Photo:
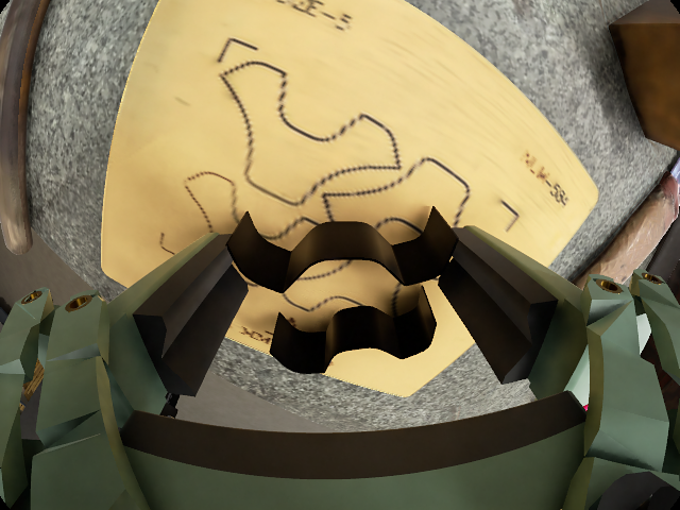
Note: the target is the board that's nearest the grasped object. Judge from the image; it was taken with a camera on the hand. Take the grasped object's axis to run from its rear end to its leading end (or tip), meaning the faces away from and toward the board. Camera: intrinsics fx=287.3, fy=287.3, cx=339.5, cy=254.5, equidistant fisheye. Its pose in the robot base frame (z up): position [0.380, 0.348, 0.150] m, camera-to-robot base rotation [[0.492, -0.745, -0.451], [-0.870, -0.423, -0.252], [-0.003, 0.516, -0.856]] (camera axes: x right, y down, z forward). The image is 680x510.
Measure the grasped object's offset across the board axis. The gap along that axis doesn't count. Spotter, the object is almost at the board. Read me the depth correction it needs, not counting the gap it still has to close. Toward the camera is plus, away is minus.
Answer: -1.1 mm
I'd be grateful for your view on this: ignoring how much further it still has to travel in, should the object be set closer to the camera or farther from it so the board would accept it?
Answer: farther
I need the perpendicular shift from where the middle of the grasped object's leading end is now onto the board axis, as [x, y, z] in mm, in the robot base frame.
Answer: [-2.1, 1.7, 0.0]
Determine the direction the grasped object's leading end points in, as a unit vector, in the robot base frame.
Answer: [0.00, 0.03, -1.00]
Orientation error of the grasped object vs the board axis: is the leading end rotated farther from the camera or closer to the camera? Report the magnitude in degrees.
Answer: closer, 1 degree
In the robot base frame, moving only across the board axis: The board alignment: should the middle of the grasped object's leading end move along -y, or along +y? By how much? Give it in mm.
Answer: +y, 1.7 mm
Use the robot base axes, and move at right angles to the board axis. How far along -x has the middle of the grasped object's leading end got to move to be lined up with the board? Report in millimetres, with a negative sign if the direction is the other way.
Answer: 2.1
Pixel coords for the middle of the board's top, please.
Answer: [334, 228]
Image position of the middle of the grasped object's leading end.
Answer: [341, 229]
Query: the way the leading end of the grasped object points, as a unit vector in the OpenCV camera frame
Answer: [-0.02, -0.53, 0.85]
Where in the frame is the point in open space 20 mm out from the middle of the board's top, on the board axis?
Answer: [333, 256]
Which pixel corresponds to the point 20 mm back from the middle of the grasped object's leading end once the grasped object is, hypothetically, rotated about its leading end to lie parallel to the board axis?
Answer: [341, 258]
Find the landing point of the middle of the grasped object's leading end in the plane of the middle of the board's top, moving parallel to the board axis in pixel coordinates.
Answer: [341, 226]
